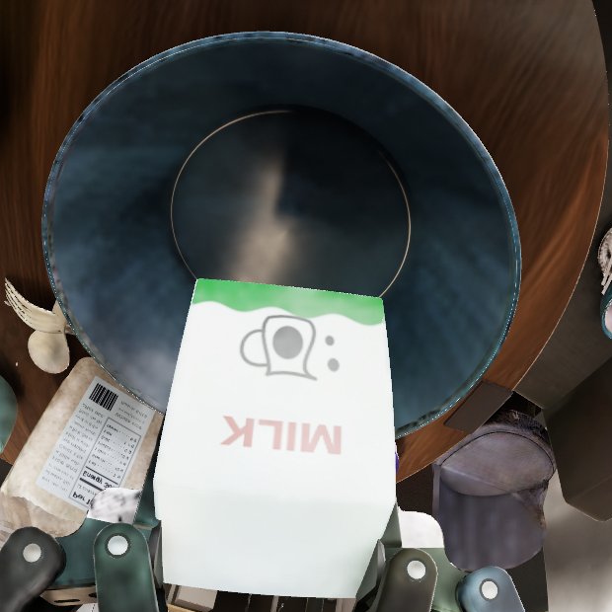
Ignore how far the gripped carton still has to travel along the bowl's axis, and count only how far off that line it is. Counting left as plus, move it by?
8.9 mm
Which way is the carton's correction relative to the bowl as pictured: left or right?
Left
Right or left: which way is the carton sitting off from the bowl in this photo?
right
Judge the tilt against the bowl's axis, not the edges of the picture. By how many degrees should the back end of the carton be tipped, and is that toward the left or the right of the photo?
8°, toward the left.
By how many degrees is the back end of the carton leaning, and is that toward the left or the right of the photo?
8°, toward the right.
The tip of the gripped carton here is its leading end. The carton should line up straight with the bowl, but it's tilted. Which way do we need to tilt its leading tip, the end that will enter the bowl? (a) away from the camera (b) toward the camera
a
